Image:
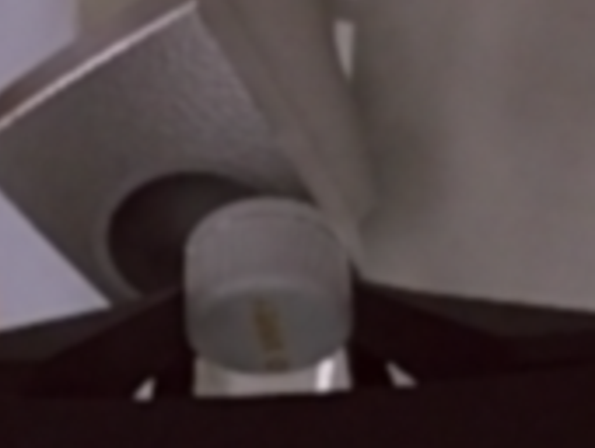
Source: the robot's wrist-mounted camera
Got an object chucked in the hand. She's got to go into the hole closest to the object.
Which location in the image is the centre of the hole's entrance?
(196, 246)

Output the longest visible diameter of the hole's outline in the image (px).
181 px

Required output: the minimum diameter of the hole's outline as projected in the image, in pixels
138 px

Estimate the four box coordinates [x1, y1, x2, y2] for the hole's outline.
[106, 170, 287, 309]

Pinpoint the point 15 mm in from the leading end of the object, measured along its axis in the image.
(269, 317)

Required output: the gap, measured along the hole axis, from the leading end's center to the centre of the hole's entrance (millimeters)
3.4 mm

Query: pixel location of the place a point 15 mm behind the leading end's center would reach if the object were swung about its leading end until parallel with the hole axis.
(270, 311)

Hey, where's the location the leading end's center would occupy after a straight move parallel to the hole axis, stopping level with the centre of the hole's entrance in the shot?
(265, 243)

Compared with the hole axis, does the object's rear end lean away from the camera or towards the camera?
away
